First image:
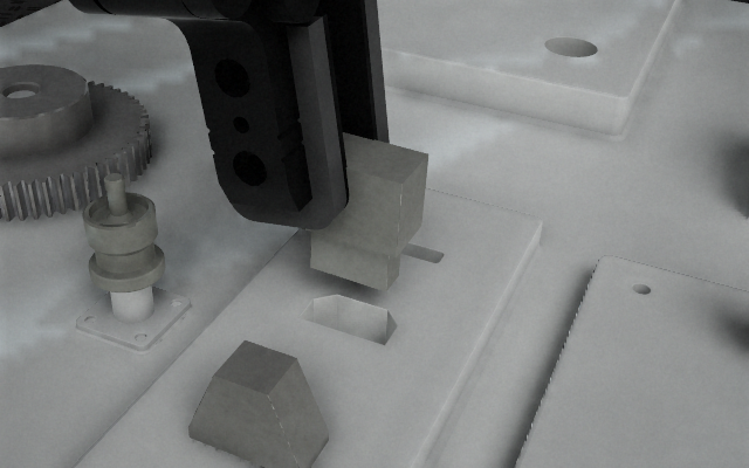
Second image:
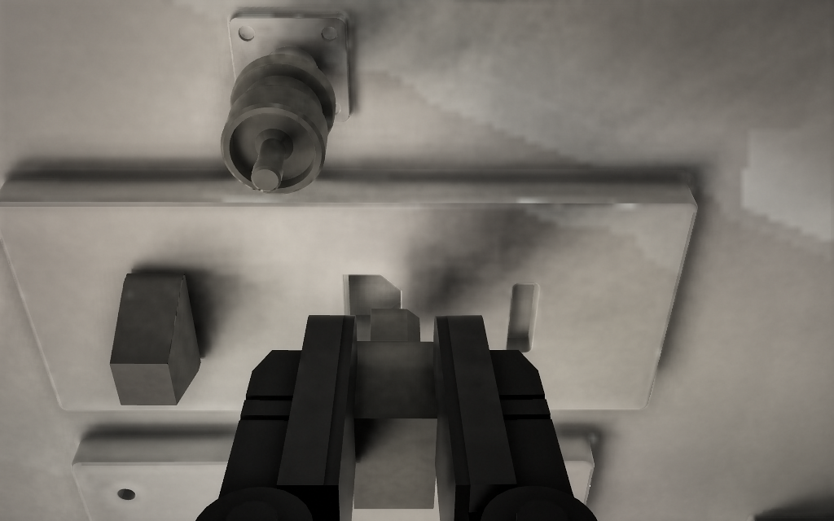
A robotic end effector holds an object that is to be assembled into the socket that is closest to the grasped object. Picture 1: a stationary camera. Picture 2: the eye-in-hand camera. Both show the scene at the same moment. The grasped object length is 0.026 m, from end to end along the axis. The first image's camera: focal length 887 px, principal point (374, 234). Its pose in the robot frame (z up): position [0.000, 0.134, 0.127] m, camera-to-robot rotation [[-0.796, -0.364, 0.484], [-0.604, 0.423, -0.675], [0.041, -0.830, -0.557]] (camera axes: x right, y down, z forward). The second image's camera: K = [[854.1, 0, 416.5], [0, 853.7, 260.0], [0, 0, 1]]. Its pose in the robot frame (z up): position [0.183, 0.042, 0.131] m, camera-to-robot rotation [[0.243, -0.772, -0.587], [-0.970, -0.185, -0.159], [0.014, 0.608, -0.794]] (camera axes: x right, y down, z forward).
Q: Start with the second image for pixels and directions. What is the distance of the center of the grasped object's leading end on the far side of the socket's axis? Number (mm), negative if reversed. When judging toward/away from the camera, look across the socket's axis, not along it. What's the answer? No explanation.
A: -1.1

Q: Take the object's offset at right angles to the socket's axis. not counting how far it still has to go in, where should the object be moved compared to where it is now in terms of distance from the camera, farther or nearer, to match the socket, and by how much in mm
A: farther, 1.1 mm

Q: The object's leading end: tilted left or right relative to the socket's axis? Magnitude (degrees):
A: 1° left
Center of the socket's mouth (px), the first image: (351, 315)
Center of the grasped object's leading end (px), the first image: (356, 268)
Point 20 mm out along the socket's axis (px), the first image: (354, 232)
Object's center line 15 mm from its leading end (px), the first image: (360, 204)
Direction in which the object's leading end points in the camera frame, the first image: [-0.06, 0.83, 0.55]
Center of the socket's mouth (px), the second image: (373, 315)
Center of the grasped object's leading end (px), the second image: (394, 344)
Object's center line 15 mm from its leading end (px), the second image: (394, 411)
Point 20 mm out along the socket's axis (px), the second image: (369, 397)
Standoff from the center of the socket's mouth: 8.8 mm
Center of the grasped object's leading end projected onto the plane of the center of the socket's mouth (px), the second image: (394, 311)
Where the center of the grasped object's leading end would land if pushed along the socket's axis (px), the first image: (355, 303)
